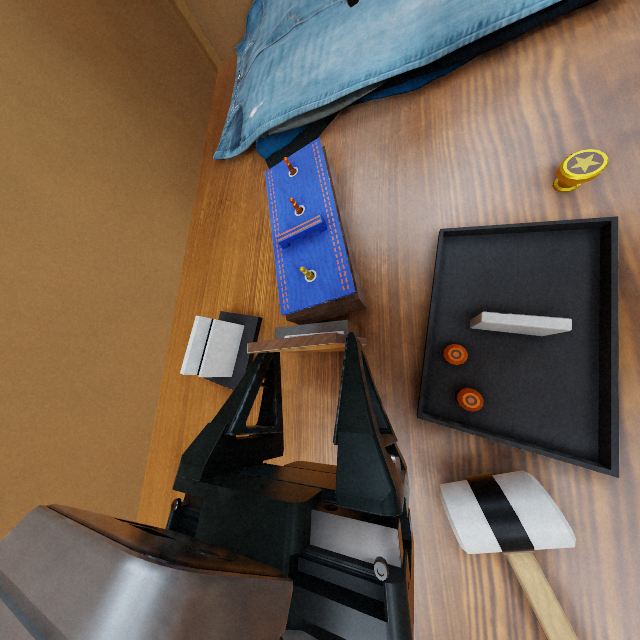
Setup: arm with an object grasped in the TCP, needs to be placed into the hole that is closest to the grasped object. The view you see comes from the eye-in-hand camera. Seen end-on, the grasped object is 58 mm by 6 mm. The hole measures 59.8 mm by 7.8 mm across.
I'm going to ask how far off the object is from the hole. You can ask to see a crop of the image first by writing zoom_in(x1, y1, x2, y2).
zoom_in(240, 250, 470, 480)
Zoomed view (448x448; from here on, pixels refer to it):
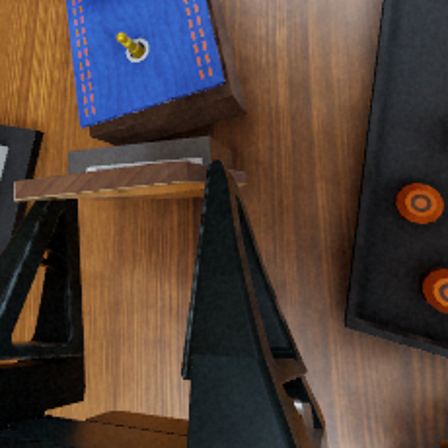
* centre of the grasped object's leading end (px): (191, 184)
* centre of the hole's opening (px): (140, 170)
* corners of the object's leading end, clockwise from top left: (145, 183), (241, 173), (243, 185), (146, 194)
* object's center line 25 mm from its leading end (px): (176, 184)
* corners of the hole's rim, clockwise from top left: (95, 168), (190, 159), (190, 174), (95, 180)
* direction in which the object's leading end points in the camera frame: [0.38, 0.12, 0.92]
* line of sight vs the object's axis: 17 degrees
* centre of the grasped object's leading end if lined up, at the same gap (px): (138, 170)
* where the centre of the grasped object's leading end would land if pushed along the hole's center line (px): (193, 185)

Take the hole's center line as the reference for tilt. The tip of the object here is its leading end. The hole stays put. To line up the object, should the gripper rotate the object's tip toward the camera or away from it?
Rotate the tip 2° toward the camera.

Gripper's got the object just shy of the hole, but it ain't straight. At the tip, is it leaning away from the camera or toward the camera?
Away

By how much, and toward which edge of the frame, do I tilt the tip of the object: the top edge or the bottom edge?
4° toward the bottom edge

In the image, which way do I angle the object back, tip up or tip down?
Tip down

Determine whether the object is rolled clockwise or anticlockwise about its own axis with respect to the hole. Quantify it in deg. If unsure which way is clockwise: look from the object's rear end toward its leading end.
anticlockwise, 2 degrees

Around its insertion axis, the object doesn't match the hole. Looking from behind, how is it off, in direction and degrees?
Counter-clockwise by 2°

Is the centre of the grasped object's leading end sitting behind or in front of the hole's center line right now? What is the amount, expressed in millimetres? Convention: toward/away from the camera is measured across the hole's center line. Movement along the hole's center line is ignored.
in front, 32.4 mm

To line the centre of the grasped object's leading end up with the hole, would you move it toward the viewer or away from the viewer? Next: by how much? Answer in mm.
away, 32.4 mm
